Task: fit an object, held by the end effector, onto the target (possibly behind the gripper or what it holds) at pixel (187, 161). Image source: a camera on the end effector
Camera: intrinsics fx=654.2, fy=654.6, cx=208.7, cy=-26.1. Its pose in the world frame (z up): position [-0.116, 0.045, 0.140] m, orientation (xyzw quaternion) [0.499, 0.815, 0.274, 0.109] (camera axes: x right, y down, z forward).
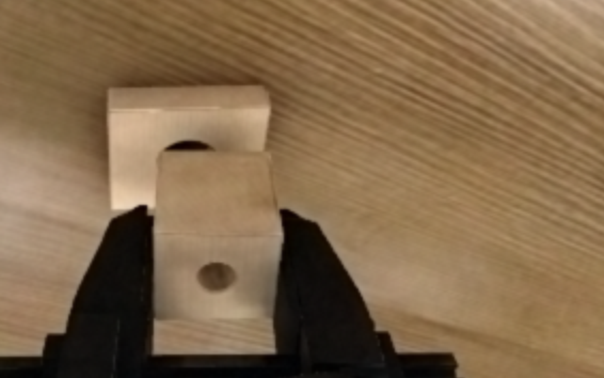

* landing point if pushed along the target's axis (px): (209, 160)
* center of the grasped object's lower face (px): (212, 191)

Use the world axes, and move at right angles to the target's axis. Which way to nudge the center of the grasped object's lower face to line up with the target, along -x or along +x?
+x
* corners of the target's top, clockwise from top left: (106, 110), (272, 106), (257, 204), (110, 211)

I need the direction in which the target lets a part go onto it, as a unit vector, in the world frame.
[0.00, 0.00, -1.00]

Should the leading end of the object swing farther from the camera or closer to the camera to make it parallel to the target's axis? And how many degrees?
9° closer

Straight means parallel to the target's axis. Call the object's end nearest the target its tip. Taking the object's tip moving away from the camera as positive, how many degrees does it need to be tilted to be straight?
-9°

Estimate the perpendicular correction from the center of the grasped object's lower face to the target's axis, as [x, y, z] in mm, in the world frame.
[2.9, -5.8, 0.0]

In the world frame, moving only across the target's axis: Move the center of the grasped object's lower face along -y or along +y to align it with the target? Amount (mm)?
6 mm -y

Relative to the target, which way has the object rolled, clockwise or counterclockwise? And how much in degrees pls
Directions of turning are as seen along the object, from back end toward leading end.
1° counterclockwise

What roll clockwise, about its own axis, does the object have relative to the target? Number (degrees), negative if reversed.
-1
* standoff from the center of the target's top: 11 mm
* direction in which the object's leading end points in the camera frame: [-0.02, -0.42, 0.91]
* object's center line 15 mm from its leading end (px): (214, 232)

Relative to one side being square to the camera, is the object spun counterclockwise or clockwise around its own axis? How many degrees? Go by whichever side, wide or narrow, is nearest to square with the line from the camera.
4° clockwise
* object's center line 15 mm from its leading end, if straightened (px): (218, 238)

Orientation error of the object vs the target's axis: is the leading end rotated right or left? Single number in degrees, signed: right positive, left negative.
4

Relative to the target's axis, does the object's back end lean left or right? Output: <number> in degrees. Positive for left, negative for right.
4

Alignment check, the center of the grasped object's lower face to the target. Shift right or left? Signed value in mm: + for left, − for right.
6

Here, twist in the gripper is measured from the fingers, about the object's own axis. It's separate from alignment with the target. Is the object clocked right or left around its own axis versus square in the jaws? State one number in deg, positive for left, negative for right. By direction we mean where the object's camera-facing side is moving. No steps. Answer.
0
